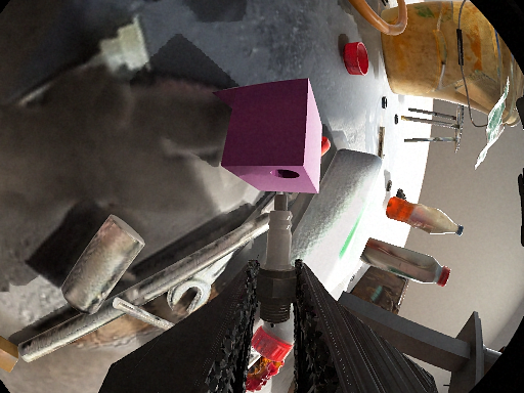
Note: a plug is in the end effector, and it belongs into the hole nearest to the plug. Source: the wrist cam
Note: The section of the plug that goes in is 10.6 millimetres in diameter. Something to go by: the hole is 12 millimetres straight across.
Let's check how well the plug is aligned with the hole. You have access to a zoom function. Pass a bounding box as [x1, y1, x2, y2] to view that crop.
[180, 120, 340, 280]
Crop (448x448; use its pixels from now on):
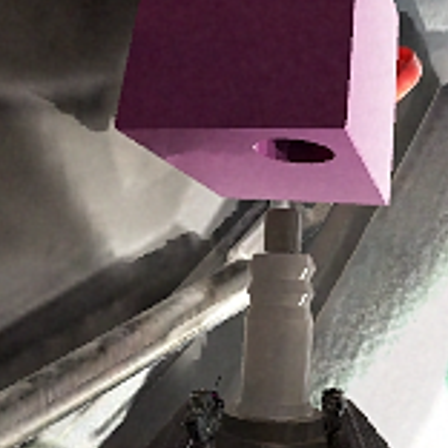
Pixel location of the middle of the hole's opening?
(294, 151)
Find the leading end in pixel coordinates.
(283, 209)
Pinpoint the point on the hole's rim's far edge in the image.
(292, 162)
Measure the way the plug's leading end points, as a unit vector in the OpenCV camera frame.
[0.05, -0.99, 0.10]
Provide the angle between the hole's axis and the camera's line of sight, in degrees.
73
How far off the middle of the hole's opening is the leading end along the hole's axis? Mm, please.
7 mm
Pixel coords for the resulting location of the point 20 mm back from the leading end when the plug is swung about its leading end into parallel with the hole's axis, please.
(268, 336)
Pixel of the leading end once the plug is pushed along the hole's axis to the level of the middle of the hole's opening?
(288, 165)
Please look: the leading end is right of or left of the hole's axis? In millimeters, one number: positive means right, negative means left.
-1
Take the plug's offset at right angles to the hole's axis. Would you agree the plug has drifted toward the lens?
No
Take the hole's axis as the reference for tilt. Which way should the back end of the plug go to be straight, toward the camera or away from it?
Toward the camera, by 5°.
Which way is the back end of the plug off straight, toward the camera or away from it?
Away from the camera, by 5°.
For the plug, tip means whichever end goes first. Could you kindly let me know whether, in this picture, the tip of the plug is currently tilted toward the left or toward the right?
The tip is tilted toward the left.
